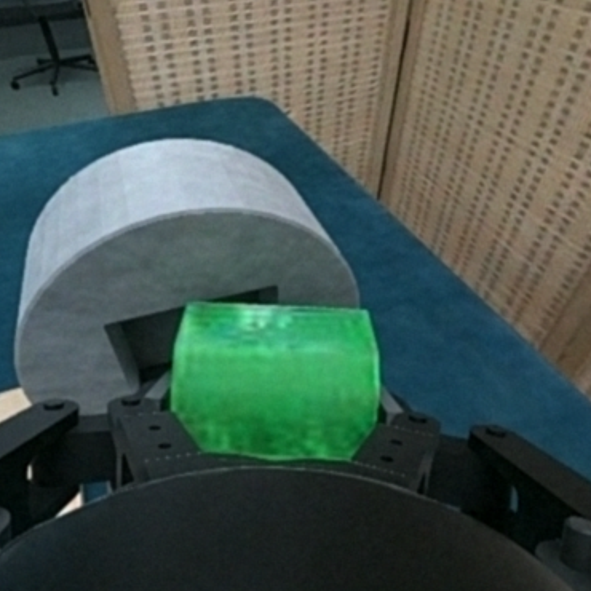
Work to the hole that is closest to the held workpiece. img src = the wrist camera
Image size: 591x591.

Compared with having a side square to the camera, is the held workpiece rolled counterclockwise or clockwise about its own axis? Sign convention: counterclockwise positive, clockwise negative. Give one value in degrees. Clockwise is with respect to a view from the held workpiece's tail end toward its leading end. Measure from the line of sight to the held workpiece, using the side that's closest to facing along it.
-1.5
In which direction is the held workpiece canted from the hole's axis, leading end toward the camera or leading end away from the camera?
Away
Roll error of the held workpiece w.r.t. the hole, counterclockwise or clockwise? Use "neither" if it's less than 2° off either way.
Clockwise
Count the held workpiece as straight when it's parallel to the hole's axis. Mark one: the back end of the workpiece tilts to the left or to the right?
left
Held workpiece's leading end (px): (273, 369)
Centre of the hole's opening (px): (205, 359)
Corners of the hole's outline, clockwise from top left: (102, 324), (278, 284), (281, 384), (144, 422)
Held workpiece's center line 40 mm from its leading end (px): (271, 456)
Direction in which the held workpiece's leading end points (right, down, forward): [0.03, -0.59, 0.81]
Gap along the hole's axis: 15.6 mm
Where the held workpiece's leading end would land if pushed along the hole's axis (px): (262, 340)
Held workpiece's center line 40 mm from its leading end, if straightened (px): (310, 461)
